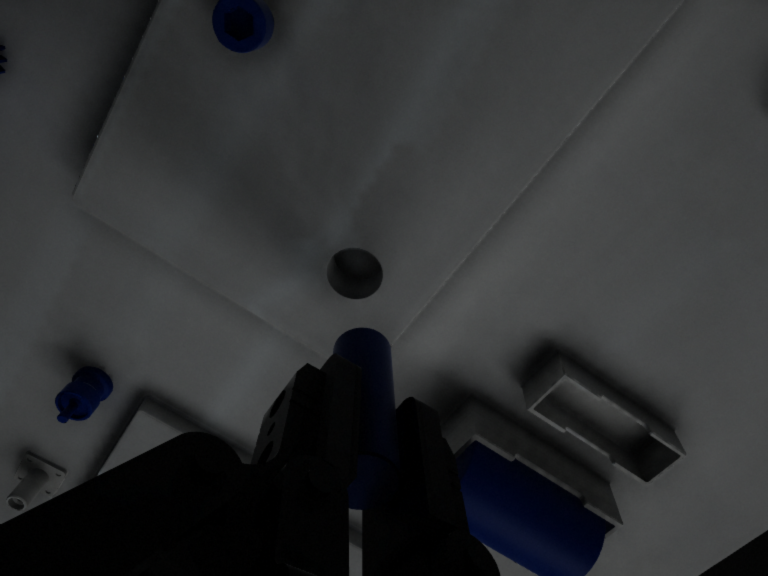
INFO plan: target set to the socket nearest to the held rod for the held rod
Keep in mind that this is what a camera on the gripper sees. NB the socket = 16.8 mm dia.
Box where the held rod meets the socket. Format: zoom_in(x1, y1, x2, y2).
zoom_in(130, 176, 530, 576)
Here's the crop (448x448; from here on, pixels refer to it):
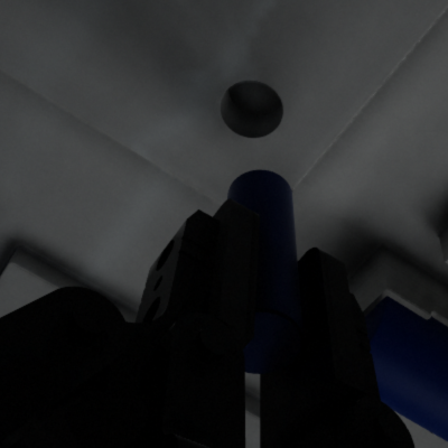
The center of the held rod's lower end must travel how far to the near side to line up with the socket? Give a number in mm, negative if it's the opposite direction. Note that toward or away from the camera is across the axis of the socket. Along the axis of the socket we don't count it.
12.3
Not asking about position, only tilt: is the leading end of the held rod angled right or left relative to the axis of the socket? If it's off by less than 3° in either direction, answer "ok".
left
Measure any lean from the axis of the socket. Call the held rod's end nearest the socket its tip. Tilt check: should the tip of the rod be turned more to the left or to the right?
right
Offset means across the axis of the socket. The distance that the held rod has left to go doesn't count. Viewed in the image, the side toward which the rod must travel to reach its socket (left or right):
Left
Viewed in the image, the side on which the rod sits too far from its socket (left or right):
Right
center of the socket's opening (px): [251, 109]
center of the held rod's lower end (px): [260, 196]
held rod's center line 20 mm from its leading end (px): [259, 245]
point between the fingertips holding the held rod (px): [260, 280]
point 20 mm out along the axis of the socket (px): [241, 145]
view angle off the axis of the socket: 26°
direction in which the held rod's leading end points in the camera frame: [-0.03, -0.45, 0.89]
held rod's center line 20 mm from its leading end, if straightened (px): [249, 245]
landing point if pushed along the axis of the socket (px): [268, 155]
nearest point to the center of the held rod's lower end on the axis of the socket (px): [240, 147]
